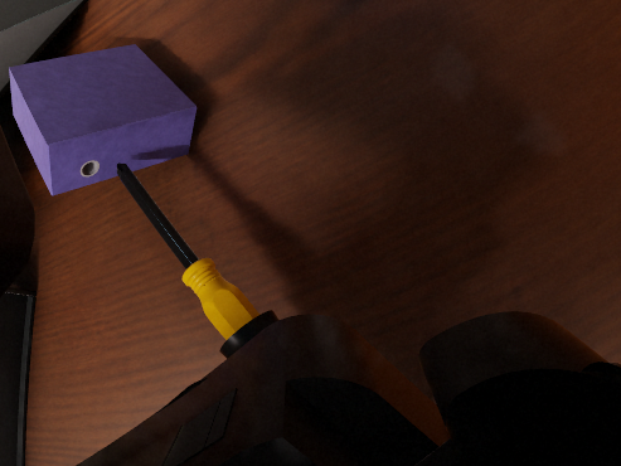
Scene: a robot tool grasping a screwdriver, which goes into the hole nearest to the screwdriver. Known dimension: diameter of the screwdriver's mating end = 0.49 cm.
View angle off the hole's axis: 48 degrees
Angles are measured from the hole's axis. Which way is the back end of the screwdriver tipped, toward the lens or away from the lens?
Away from the lens
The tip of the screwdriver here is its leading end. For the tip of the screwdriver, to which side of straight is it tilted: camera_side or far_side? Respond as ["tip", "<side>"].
["tip", "camera_side"]
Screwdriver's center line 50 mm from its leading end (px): (201, 276)
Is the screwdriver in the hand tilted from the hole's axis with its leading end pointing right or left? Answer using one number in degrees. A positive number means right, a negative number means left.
-1
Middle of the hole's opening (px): (89, 168)
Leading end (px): (118, 164)
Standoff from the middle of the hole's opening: 4 mm
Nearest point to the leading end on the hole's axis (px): (94, 175)
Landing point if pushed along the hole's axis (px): (113, 157)
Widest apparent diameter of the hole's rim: 17 px
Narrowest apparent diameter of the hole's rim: 11 px
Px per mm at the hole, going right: 2.9
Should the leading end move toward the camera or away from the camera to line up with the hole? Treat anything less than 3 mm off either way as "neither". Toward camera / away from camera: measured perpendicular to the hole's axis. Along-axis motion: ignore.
neither
